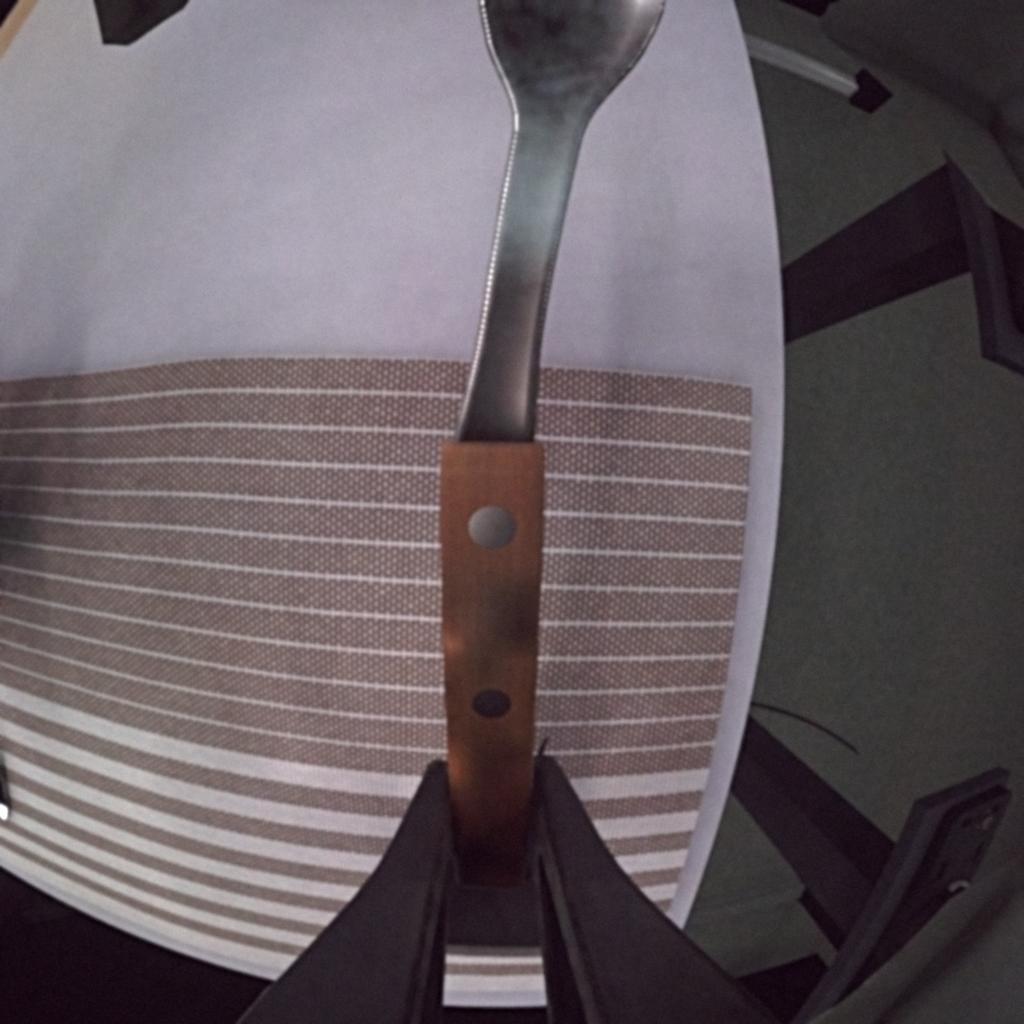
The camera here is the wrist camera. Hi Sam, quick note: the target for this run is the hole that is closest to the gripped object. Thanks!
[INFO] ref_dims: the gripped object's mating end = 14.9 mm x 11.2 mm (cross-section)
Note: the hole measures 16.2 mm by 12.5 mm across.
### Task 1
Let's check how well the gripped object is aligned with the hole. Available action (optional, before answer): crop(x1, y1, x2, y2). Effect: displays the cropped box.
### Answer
crop(340, 680, 630, 970)
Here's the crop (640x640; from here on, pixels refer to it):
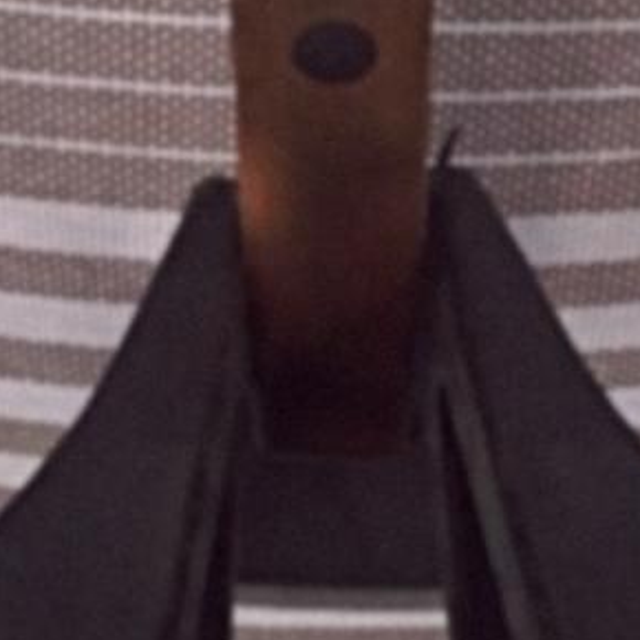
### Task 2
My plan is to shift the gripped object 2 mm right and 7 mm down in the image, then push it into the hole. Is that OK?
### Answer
Not yet. That move goes the wrong way. Swing the gripped object's rear end 15 degrees down in the image, pivoting on its leading end. Shift the gripped object 2 mm right and 7 mm up in the image. Then guide it straight in.
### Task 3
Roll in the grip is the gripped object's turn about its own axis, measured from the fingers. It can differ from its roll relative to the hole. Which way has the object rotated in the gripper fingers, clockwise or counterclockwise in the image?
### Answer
Clockwise
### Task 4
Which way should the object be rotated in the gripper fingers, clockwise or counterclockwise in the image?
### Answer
Counterclockwise
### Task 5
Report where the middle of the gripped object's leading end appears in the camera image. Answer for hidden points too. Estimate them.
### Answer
(332, 422)
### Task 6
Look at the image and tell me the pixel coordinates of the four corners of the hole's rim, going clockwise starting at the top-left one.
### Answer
(285, 344), (422, 347), (424, 444), (281, 441)
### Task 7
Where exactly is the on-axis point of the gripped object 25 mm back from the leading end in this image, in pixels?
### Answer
(336, 291)
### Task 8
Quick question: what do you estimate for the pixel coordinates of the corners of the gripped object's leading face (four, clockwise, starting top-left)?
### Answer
(267, 379), (400, 383), (401, 465), (260, 461)
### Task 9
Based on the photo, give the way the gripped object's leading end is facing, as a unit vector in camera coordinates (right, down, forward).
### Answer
[-0.04, 0.93, 0.36]
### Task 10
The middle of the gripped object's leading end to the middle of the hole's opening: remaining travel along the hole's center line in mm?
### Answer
Unclear when looking along the axis: probably 4 to 20 mm. A side view would settle it.
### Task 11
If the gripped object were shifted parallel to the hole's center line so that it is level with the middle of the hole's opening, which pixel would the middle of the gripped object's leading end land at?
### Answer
(332, 450)
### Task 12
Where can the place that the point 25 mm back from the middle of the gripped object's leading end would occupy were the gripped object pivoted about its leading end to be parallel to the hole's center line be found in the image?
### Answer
(334, 358)
